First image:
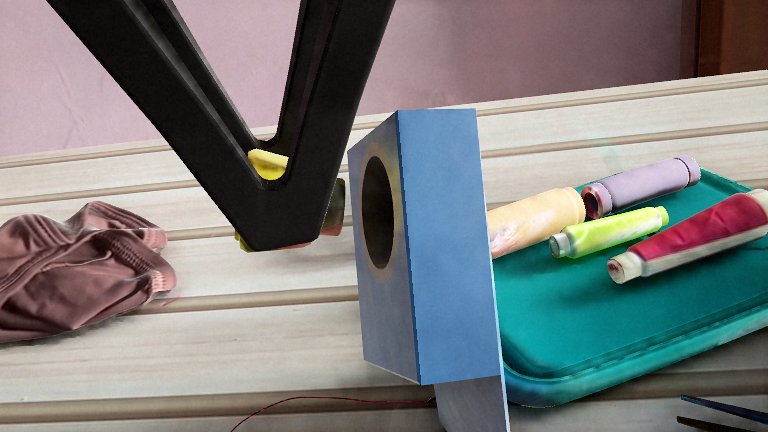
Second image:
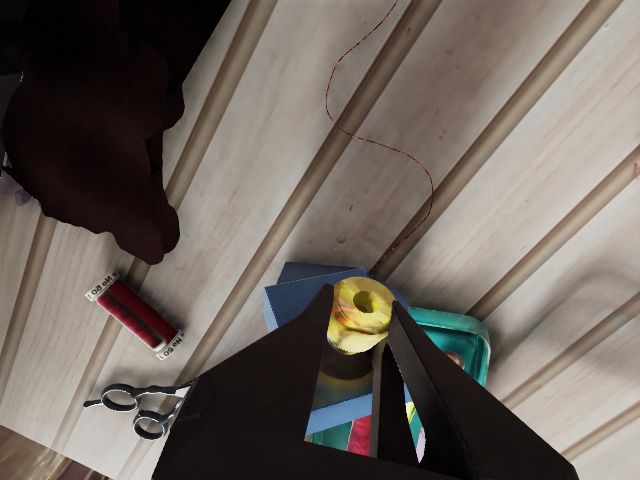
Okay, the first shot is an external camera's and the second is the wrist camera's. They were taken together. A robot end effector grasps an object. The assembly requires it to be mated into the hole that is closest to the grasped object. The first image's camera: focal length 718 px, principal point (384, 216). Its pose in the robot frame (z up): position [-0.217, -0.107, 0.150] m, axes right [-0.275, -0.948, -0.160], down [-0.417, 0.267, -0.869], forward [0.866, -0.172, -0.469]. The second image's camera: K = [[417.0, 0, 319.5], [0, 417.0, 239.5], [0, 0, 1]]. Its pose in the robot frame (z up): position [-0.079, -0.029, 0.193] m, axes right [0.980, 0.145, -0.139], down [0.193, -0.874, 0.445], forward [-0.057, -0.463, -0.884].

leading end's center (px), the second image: (345, 337)
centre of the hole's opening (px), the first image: (376, 213)
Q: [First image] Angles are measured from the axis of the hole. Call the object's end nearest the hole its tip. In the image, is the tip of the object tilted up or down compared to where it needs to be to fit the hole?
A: down
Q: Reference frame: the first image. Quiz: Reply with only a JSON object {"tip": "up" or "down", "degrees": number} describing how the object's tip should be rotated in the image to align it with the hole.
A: {"tip": "up", "degrees": 7}
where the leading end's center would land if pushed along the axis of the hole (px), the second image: (342, 351)
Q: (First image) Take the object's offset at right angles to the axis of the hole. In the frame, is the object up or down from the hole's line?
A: It's up from the line in the frame.
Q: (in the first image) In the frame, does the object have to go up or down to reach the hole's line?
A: It has to go down in the frame.
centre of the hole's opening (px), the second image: (343, 347)
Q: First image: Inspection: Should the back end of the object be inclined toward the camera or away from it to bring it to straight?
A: The back end should be inclined 6° toward the camera.
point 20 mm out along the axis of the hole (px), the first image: (291, 218)
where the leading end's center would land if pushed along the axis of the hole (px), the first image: (377, 205)
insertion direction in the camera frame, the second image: [-0.11, 0.75, 0.65]
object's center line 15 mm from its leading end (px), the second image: (358, 315)
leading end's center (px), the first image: (341, 207)
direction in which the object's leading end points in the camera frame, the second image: [-0.25, 0.67, 0.70]
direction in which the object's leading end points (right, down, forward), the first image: [0.98, 0.06, 0.17]
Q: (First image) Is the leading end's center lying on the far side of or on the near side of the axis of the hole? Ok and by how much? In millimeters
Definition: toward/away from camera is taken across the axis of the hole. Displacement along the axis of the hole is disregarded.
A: 1 mm to the near side
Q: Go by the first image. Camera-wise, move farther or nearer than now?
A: Farther
